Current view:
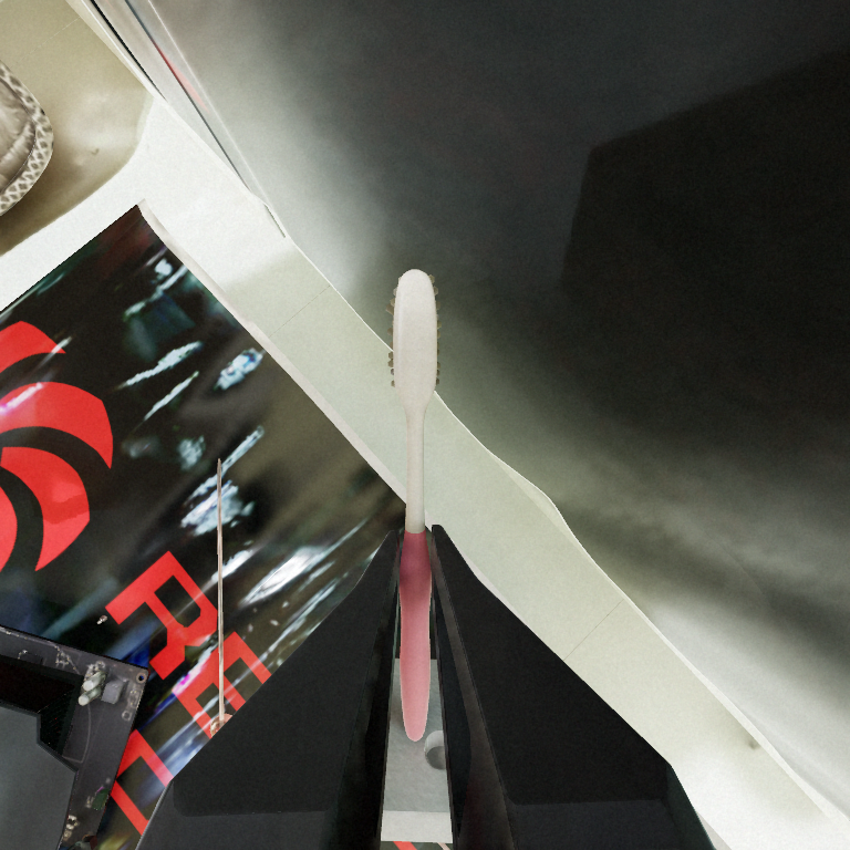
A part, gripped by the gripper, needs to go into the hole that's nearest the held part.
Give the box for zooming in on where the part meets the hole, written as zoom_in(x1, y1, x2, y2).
zoom_in(360, 690, 500, 830)
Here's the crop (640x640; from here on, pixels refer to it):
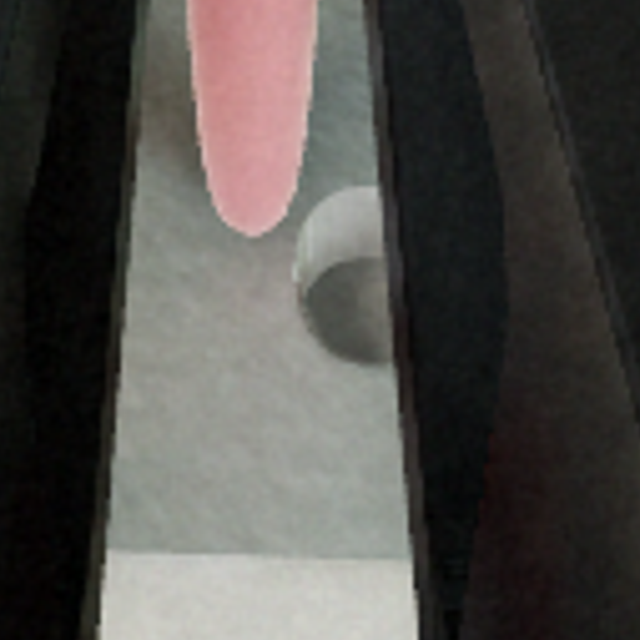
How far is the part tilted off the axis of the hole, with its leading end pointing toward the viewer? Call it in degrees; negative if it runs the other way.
-1
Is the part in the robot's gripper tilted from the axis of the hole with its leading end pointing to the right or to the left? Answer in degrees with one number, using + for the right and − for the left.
-1
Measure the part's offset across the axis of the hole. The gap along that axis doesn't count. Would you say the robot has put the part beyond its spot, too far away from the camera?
Yes
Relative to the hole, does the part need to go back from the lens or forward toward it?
Forward toward the lens, 3 mm.
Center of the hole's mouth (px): (371, 272)
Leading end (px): (252, 219)
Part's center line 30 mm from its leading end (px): (252, 15)
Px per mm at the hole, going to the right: 10.6
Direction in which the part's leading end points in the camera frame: [-0.01, 0.94, 0.35]
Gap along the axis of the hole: 0.2 cm
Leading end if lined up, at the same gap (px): (371, 256)
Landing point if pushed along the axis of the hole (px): (252, 234)
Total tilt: 1°
